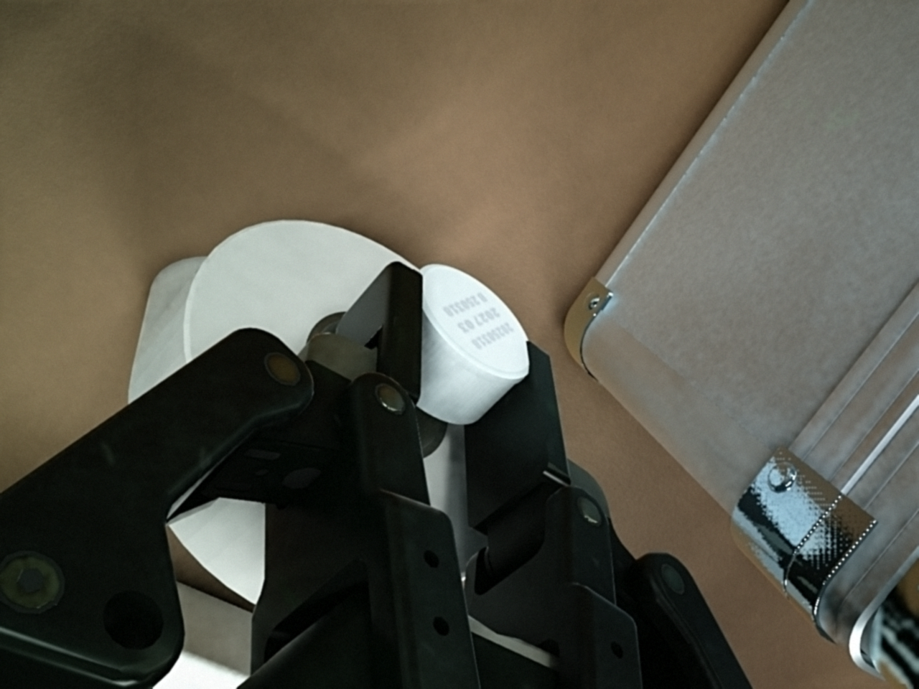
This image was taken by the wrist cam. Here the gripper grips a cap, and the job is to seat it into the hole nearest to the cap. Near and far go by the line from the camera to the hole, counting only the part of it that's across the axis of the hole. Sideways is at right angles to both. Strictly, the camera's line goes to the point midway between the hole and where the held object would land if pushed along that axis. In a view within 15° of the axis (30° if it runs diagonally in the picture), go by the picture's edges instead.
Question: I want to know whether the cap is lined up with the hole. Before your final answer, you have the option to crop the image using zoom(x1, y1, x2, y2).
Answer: zoom(230, 160, 560, 490)
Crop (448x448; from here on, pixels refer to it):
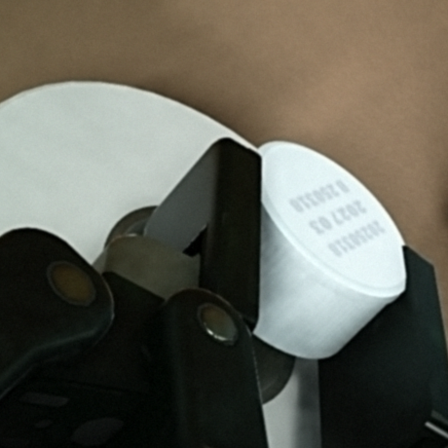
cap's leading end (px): (272,280)
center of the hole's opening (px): (203,303)
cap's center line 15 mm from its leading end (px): (333,217)
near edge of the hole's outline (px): (146,351)
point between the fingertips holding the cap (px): (298,245)
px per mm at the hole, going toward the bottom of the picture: 6.5
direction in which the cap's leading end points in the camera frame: [-0.61, 0.63, 0.48]
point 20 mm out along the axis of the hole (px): (282,234)
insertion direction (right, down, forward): [-0.63, 0.53, 0.57]
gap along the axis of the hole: 9.0 mm
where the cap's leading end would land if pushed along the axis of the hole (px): (238,309)
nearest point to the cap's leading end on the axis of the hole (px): (238,273)
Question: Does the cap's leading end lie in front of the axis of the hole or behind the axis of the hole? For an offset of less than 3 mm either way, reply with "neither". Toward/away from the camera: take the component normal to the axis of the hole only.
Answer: behind
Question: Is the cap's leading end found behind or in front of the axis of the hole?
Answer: behind
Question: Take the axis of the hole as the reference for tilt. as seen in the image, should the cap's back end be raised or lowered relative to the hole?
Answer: it should be lowered.
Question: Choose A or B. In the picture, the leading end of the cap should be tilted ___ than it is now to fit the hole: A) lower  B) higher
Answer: B
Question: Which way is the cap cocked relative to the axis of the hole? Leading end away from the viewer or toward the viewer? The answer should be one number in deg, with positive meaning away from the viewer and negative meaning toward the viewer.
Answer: -6
